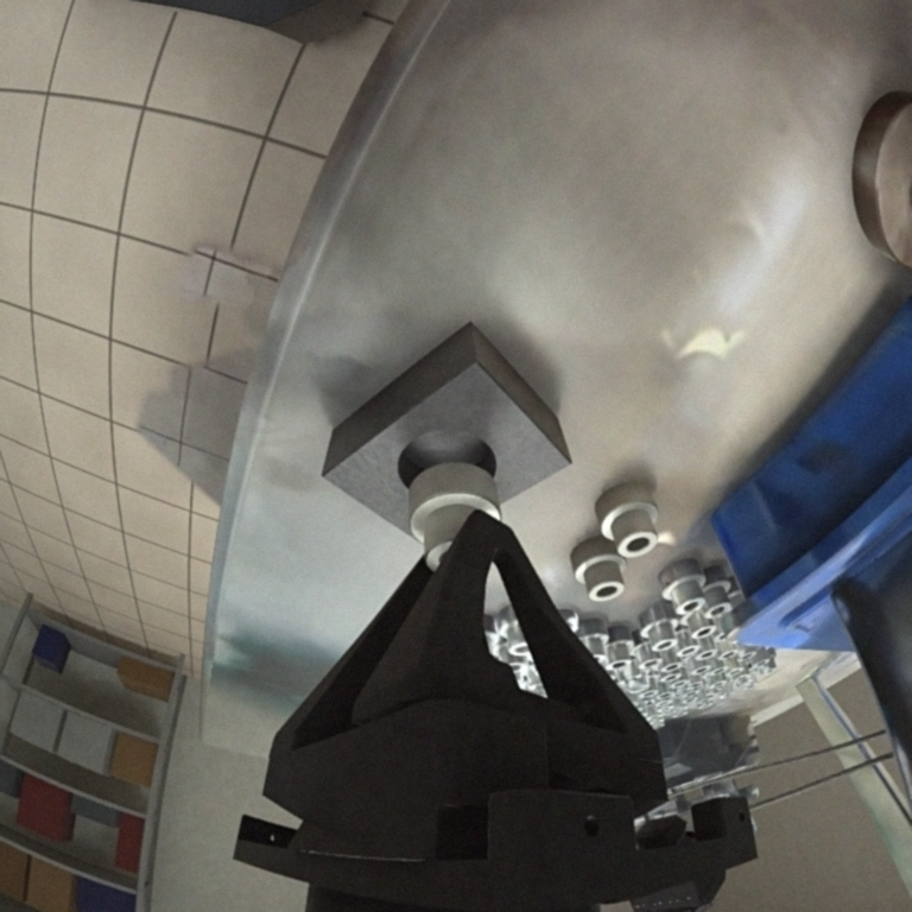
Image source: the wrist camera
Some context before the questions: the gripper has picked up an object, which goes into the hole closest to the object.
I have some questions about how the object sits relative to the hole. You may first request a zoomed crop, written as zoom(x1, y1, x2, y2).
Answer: zoom(310, 370, 530, 590)
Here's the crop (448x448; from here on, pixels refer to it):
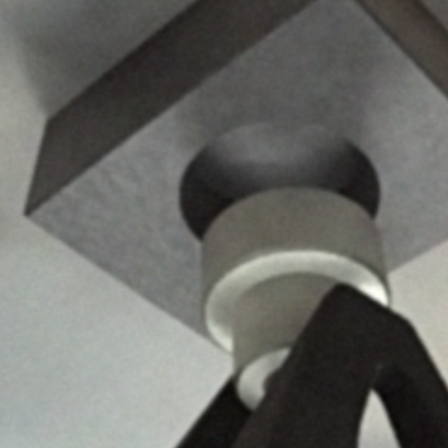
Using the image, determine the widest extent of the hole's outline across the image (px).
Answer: 203
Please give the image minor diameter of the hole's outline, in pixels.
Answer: 147
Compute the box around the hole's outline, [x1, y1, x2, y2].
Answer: [178, 121, 381, 268]
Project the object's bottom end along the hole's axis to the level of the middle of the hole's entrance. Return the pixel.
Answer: (289, 209)
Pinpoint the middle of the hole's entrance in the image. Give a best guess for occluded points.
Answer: (279, 200)
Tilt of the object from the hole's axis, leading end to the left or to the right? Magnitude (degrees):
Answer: 1.6° left
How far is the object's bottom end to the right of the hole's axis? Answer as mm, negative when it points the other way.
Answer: 2
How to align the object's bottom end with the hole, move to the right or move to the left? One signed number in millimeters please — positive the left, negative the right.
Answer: 2
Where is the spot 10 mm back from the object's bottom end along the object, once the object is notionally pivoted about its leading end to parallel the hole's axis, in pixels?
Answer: (293, 301)
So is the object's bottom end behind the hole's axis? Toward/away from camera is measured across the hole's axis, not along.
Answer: Yes
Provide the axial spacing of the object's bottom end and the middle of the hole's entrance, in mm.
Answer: 10
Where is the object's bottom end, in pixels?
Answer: (291, 254)
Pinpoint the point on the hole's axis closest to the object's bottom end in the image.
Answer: (281, 244)
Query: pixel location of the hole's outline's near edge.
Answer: (276, 121)
